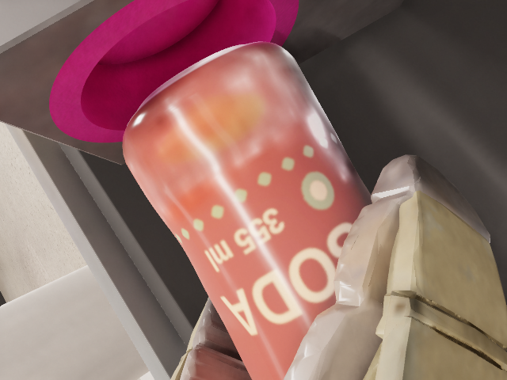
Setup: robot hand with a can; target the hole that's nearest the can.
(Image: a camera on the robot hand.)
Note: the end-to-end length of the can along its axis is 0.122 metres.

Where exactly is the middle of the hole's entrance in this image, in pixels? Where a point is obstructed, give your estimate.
(185,72)

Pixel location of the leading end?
(199,93)

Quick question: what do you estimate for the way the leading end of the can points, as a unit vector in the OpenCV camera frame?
[-0.52, -0.85, 0.08]

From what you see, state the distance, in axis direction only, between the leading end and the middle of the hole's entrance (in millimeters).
4.1 mm

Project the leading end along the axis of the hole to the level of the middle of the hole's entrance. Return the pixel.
(194,83)

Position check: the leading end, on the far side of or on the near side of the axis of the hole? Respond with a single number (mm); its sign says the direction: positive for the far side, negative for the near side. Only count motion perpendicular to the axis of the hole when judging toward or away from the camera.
10.6

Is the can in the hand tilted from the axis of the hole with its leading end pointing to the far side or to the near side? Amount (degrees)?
0°

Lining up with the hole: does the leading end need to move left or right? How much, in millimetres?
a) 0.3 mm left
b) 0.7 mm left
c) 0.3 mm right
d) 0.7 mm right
b

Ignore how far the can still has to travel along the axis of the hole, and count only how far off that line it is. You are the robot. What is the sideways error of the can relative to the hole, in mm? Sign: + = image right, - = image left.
+0.7 mm

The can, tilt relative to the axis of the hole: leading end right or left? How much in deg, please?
Left, 1°
